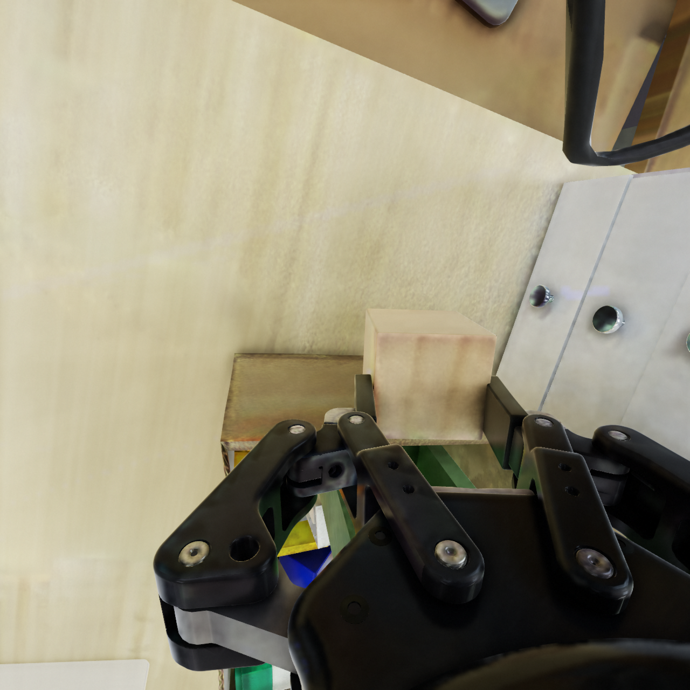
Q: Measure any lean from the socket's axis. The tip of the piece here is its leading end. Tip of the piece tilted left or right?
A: Right
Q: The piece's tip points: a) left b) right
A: b
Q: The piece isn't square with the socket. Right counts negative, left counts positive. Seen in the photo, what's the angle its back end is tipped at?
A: 3°
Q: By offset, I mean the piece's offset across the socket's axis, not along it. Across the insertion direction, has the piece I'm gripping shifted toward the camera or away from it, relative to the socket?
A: It has shifted toward the camera.
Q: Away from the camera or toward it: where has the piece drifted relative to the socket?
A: Toward it
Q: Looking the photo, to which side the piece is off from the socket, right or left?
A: Right
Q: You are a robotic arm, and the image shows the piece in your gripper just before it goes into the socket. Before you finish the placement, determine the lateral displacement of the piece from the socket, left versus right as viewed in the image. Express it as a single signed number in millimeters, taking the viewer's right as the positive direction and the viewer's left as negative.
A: +4.7 mm
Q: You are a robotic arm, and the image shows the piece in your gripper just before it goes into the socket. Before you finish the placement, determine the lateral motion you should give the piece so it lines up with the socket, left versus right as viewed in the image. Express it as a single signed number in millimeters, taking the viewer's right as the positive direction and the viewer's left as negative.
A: -4.7 mm
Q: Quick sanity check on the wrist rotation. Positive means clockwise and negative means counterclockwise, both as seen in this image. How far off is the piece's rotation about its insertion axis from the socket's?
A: 10°
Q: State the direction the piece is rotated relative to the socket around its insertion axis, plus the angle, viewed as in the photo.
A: clockwise, 10°
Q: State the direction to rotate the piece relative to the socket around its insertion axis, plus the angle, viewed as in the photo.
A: counterclockwise, 10°
